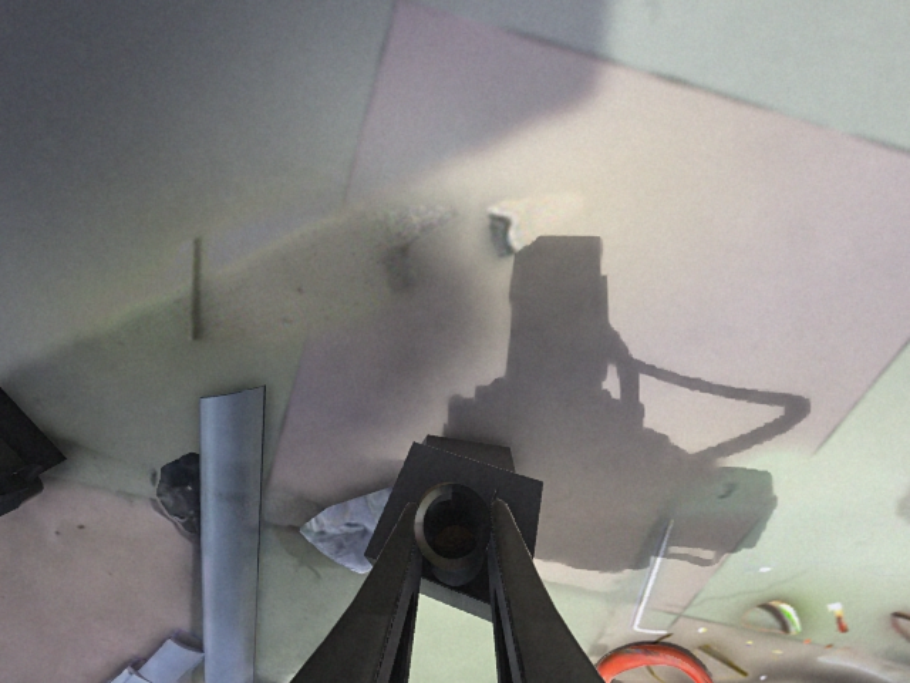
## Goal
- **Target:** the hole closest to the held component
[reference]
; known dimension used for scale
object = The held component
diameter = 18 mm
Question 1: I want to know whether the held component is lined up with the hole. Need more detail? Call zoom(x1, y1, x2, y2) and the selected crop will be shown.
zoom(340, 393, 630, 683)
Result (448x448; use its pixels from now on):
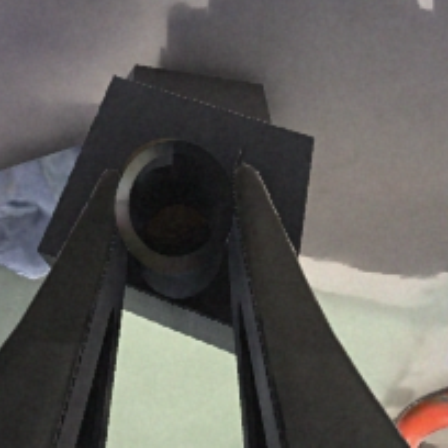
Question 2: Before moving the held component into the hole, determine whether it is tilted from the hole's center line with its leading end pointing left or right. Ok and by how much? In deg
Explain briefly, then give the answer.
Leading end at [178, 243]
30 mm back along its center line: [175, 210]
If it were straight, that would be at [182, 198]
The difference has a component of 6.6 px left
At about 6.23 px/mm, that's 6.6 / 6.23 = 1.1 mm
Its rear end leans asin(1.1 / 30) = 2° that way, so its leading end points right
Answer: right, 2°
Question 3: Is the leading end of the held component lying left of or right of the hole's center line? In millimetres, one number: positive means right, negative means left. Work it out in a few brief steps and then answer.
Leading end at [178, 243], hole at [165, 187]
Gap along the axis ≈ 1.7 mm
Pushed straight in, it lands at [178, 245]
Its miss has a component of 13.0 px right
Scale that way ≈ 4.69 px/mm
Offset = 13.0 / 4.69 = 2.8 mm
Answer: 2.8
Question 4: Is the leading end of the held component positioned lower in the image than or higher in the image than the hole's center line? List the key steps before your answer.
Leading end at [178, 243], hole at [165, 187]
Gap along the axis ≈ 1.7 mm
Pushed straight in, it lands at [178, 245]
Its miss has a component of 57.5 px down in the image
Scale that way ≈ 5.24 px/mm
Offset = 57.5 / 5.24 = 11.0 mm
Answer: lower
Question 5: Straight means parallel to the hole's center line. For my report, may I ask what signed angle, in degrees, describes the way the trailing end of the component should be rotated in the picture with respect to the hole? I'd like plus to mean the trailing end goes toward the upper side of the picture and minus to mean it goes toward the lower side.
+3°
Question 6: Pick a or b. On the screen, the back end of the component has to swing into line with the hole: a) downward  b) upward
b
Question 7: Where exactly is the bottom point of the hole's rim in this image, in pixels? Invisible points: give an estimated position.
[165, 237]
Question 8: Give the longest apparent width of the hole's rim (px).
93 px
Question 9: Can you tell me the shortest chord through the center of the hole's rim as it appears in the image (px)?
86 px
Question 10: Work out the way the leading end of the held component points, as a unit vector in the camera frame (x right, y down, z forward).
[0.02, 0.65, 0.76]
